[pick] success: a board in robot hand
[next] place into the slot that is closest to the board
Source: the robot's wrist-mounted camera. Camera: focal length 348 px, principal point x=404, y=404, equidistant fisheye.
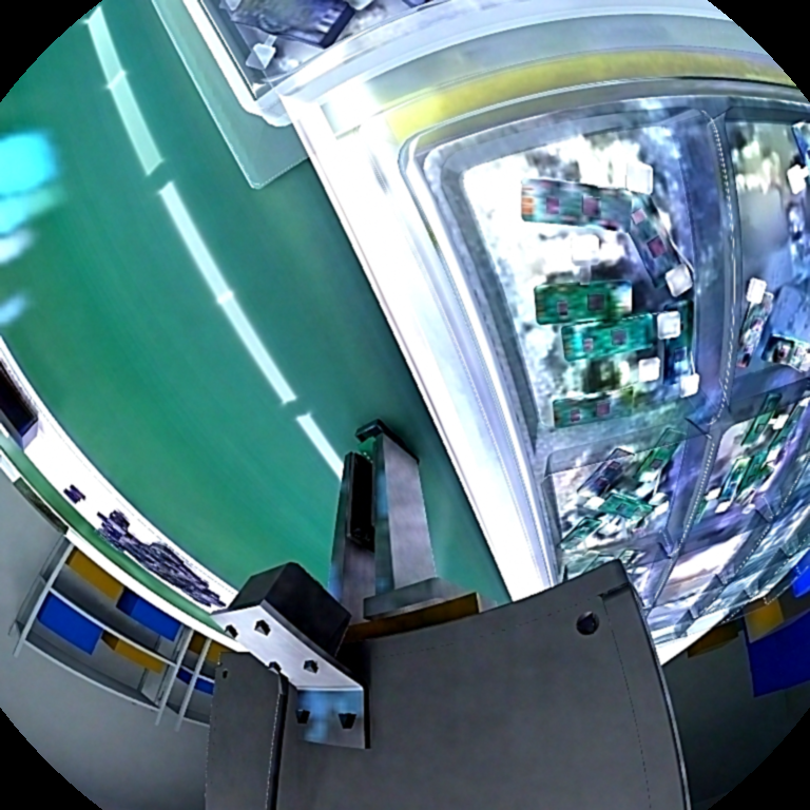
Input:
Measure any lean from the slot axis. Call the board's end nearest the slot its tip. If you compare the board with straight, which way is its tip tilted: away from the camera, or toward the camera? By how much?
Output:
Away from the camera, 16 degrees
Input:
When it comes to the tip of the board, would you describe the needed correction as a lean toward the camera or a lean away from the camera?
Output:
Toward
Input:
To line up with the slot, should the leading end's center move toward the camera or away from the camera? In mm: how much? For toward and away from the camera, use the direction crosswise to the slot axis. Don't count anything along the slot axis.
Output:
away, 0.3 mm
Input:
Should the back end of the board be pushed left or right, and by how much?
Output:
Right, 5°
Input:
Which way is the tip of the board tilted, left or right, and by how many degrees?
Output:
Right, 5 degrees
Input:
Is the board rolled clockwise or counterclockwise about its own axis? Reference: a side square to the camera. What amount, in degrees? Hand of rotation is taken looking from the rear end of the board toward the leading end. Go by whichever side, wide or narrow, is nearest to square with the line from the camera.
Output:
clockwise, 32°
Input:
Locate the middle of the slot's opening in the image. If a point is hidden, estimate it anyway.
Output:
x=387, y=451
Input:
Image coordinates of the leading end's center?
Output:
x=383, y=463
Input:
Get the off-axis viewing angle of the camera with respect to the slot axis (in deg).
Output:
48°
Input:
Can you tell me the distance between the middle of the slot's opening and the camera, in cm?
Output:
17.0 cm
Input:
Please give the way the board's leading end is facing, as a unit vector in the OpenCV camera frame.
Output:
[0.17, -0.38, 0.91]
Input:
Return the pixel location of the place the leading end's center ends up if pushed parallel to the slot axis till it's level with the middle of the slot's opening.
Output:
x=387, y=450
